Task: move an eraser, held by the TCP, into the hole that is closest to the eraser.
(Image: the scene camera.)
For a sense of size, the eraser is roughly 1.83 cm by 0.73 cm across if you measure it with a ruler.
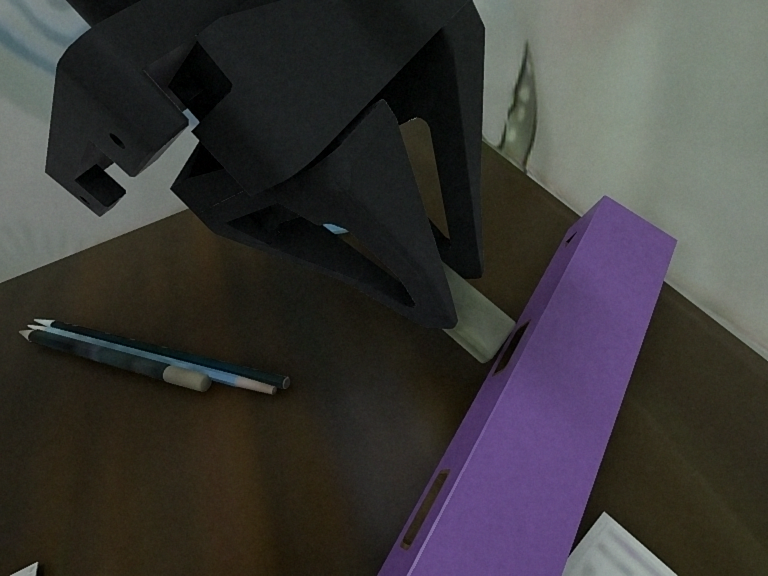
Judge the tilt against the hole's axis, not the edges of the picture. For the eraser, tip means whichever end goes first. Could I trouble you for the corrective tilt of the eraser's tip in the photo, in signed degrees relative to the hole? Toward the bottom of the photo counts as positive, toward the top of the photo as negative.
-5°
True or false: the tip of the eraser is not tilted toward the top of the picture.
True
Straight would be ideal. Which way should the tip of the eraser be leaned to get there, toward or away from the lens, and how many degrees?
Away from the lens, 2°
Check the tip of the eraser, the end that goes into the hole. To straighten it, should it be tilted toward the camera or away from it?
Away from it
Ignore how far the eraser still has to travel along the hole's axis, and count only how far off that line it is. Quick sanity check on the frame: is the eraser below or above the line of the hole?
Below
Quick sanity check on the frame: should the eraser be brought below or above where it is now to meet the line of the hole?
Above
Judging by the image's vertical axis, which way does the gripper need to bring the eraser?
Up
